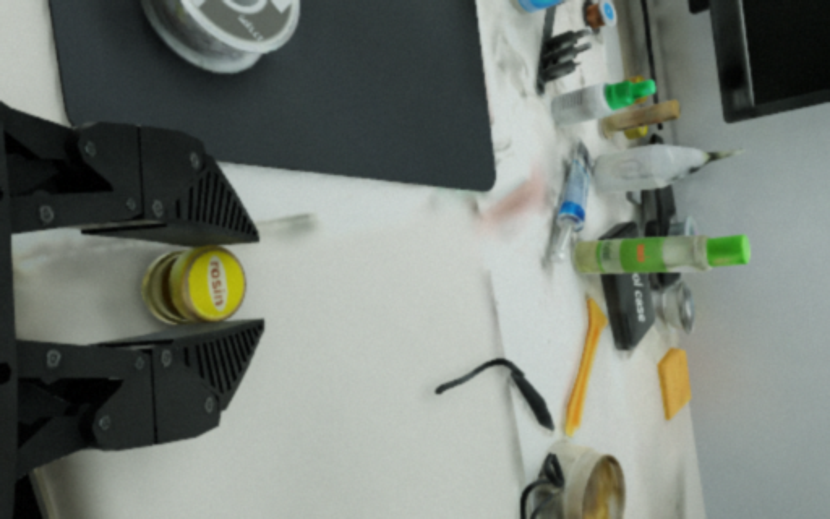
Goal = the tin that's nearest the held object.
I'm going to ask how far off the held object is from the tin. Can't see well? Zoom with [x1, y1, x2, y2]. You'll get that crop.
[100, 200, 270, 370]
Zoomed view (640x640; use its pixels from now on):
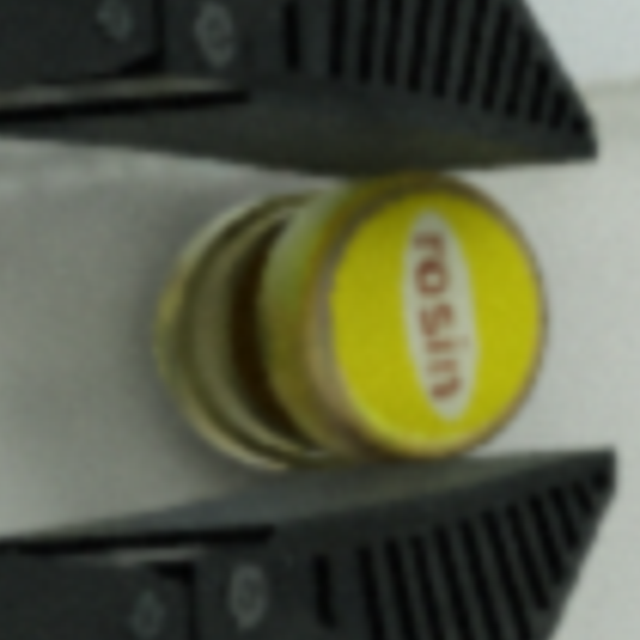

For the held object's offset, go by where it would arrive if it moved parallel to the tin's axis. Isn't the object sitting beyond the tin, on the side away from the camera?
Yes

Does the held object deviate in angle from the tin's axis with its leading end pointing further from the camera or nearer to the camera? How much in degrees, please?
Nearer, 14 degrees

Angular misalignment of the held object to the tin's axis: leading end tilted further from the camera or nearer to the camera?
Nearer

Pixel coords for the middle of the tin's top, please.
(349, 327)

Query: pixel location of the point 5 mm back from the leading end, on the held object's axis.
(419, 317)

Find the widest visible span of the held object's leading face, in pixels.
286 px

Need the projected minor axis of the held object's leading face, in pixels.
246 px

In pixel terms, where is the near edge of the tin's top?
(215, 337)

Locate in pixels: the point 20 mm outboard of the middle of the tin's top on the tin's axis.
(433, 322)

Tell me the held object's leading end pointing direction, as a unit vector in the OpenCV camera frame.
[-0.85, 0.08, 0.52]

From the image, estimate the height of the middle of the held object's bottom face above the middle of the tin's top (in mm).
4.5 mm

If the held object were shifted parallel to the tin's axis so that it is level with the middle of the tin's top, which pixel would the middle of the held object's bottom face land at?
(370, 320)

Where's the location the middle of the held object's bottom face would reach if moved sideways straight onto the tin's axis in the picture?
(367, 326)

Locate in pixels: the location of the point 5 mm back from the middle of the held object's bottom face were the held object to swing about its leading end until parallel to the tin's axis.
(409, 318)
